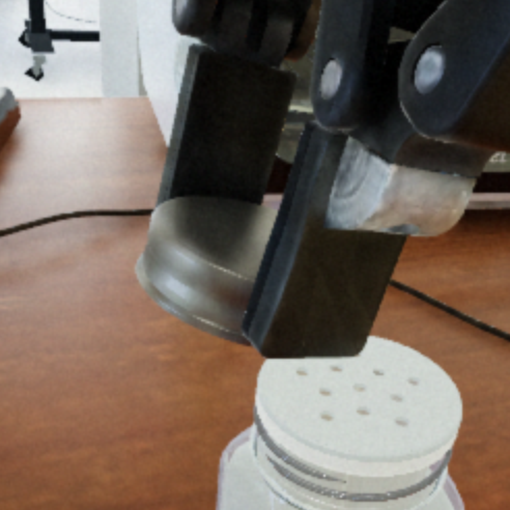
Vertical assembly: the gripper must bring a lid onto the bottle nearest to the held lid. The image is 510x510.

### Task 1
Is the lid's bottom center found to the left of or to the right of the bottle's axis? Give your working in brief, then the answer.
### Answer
Bottom at (248, 294), bottle at (360, 387)
Gap along the axis ≈ 10.7 mm
Pushed straight on, it lands at (244, 339)
Its miss has a component of 120.6 px to the left
Scale that way ≈ 5.04 px/mm
Offset = 120.6 / 5.04 = 23.9 mm
Answer: Left
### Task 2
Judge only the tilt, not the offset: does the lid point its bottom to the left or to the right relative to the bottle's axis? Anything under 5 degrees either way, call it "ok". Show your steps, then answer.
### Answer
Bottom at (248, 294)
10 mm back along its center line: (262, 248)
If it were straight, that would be at (252, 248)
The difference has a component of 9.1 px to the right
At about 5.26 px/mm, that's 9.1 / 5.26 = 1.7 mm
Its top leans asin(1.7 / 10) = 10° that way, so its bottom points to the left
Answer: Left
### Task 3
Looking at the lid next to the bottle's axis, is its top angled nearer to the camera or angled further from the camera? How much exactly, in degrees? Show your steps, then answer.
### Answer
Bottom at (248, 294)
10 mm back along its center line: (262, 248)
If it were straight, that would be at (252, 248)
The difference has a component of 3.0 px further from the camera
At about 2.4 px/mm, that's 3.0 / 2.4 = 1.2 mm
Its top leans asin(1.2 / 10) = 7° that way, so its bottom points nearer to the camera
Answer: 7 degrees further
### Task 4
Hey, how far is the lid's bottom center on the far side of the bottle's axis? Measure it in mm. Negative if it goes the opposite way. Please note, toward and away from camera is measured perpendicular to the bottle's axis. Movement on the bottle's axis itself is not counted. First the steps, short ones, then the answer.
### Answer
Bottom at (248, 294), bottle at (360, 387)
Gap along the axis ≈ 10.7 mm
Pushed straight on, it lands at (244, 339)
Its miss has a component of 31.2 px further from the camera
Scale that way ≈ 2.86 px/mm
Offset = 31.2 / 2.86 = 10.9 mm
Answer: 10.9
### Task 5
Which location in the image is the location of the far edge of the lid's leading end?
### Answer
(259, 256)
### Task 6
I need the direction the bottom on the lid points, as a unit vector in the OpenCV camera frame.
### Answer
[-0.28, 0.84, 0.47]
